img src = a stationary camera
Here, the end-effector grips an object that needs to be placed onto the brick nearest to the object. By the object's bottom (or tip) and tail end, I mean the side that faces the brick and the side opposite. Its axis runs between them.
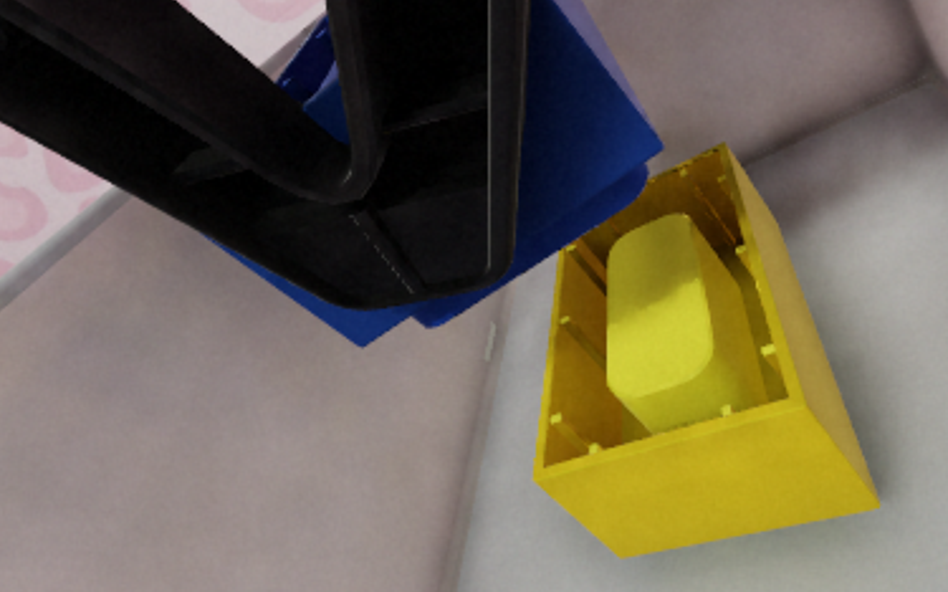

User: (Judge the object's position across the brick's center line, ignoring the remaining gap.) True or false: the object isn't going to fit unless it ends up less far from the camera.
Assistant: False
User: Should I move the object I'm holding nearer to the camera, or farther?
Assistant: I should move it farther.
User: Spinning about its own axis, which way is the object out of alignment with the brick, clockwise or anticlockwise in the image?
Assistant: It's out anticlockwise.
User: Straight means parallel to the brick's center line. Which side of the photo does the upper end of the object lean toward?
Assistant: The left.
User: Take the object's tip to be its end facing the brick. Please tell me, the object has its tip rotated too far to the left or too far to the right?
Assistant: Too far to the right.
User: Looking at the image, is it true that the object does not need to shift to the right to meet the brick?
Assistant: No
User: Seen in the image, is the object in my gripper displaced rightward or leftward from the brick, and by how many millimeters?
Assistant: Leftward, 2 mm
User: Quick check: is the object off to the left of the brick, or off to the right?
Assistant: It's off to the left.
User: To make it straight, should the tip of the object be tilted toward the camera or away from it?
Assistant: The tip should be tilted 4° toward the camera.
